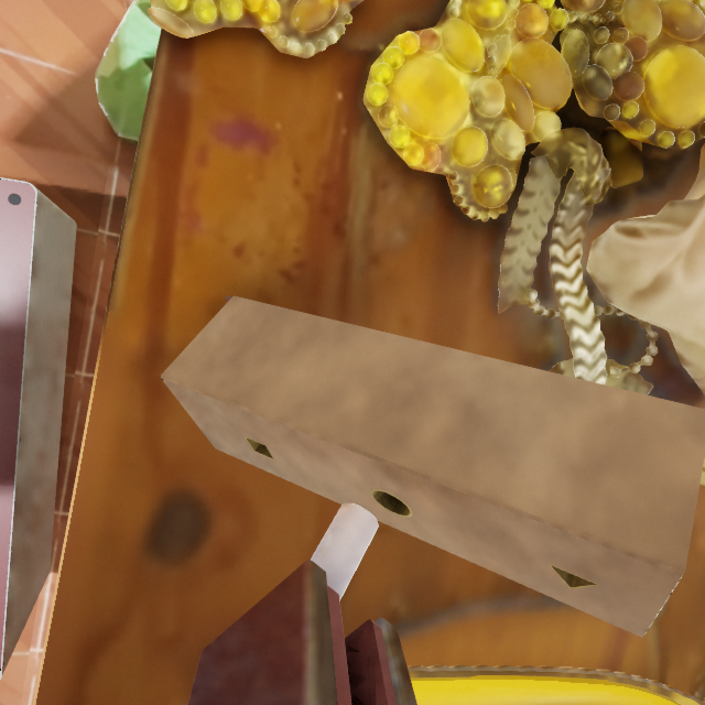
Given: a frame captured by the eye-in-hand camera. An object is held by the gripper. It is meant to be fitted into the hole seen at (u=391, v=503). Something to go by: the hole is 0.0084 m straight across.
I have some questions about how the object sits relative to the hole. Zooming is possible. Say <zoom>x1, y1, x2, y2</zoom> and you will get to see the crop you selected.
<zoom>260, 340, 480, 560</zoom>
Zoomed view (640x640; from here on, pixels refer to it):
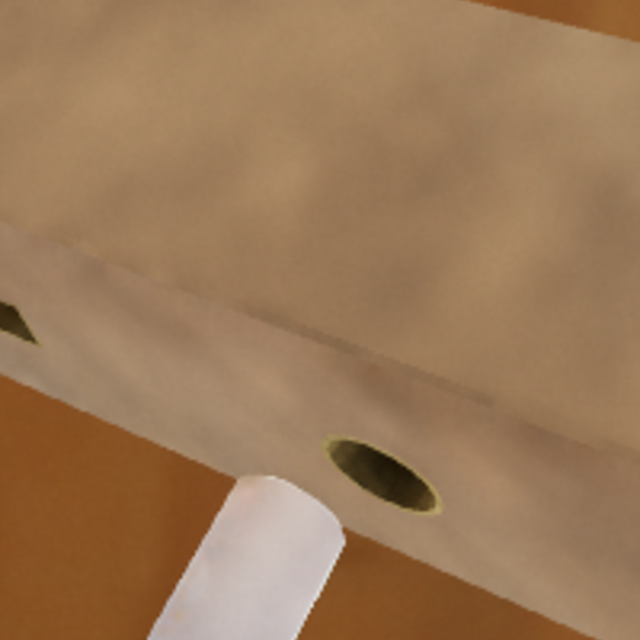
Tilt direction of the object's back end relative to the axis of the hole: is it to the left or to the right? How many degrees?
0°
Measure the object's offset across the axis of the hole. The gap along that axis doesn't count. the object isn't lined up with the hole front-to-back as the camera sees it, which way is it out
forward, toward the camera
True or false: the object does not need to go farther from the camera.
False
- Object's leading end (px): [294, 504]
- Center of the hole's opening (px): [380, 475]
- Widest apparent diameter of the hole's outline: 124 px
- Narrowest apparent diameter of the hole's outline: 41 px
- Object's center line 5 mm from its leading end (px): [253, 579]
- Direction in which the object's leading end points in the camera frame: [0.49, -0.71, 0.51]
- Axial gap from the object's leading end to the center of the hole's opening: 8.4 mm
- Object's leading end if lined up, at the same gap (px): [324, 586]
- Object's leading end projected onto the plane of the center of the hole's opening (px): [358, 386]
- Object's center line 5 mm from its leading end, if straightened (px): [253, 580]
